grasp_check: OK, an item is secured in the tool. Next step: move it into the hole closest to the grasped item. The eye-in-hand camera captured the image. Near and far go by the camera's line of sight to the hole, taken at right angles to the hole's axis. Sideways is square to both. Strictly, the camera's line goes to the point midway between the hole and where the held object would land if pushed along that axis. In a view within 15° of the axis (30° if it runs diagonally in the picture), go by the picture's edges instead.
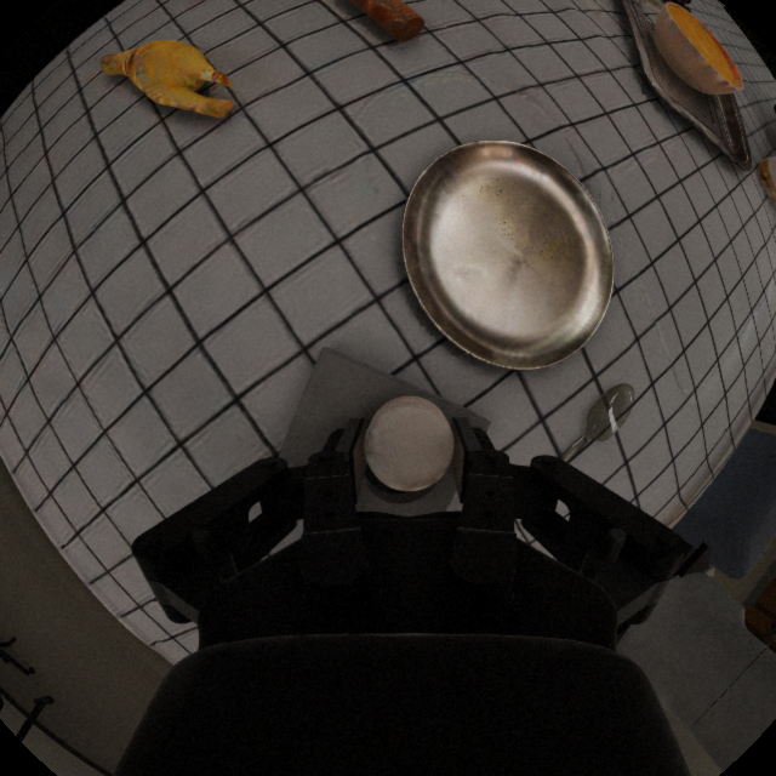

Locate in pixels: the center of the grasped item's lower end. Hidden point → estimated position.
[409, 437]
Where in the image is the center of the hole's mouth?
[402, 465]
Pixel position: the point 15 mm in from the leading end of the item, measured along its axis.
[408, 446]
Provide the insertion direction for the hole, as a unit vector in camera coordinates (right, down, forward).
[-0.10, -0.14, 0.98]
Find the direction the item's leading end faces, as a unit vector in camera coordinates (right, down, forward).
[0.06, -0.12, 0.99]
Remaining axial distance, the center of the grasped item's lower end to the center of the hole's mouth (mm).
7.8 mm
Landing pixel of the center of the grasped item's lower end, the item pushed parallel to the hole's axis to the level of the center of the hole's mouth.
[406, 433]
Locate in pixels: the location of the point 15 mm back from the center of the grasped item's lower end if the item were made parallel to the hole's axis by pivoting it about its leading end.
[414, 447]
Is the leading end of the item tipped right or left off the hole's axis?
right
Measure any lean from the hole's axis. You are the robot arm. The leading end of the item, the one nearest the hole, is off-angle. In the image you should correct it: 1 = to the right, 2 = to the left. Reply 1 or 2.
2
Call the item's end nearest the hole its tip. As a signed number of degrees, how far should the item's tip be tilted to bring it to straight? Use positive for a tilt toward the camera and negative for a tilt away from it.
+4.9°
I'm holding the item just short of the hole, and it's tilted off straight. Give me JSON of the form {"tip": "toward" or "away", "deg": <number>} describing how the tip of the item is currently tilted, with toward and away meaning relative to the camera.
{"tip": "away", "deg": 4.9}
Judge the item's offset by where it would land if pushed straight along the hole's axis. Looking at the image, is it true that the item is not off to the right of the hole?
No
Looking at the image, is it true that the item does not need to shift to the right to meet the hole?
Yes
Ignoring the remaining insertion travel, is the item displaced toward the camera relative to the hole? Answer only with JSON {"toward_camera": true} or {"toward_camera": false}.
{"toward_camera": true}
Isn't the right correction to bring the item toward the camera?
No
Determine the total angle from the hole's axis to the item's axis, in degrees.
9.2
